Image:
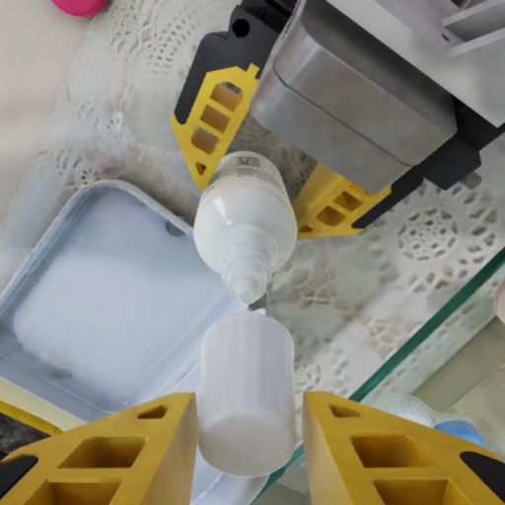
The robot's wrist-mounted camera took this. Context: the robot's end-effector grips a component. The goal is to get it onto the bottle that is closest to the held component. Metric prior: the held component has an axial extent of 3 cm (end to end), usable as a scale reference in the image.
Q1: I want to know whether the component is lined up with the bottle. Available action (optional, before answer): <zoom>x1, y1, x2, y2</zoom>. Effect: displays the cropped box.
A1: <zoom>120, 250, 330, 460</zoom>
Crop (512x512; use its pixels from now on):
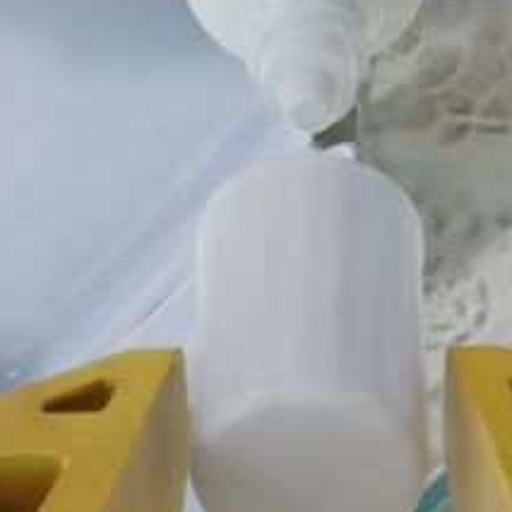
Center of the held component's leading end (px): [310, 244]
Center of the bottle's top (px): [309, 115]
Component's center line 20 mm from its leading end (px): [309, 385]
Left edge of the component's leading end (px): [197, 244]
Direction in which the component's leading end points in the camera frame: [-0.01, -0.43, 0.90]
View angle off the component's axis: 39 degrees
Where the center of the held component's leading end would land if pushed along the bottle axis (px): [309, 134]
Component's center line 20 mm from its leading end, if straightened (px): [311, 385]
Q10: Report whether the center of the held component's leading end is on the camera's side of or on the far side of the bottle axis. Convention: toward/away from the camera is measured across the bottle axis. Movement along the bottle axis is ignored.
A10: Far side
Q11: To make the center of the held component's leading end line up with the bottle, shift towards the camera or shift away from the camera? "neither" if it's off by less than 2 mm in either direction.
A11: Towards
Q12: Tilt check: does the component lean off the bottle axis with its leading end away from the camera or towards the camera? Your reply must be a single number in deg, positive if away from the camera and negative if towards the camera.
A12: 0
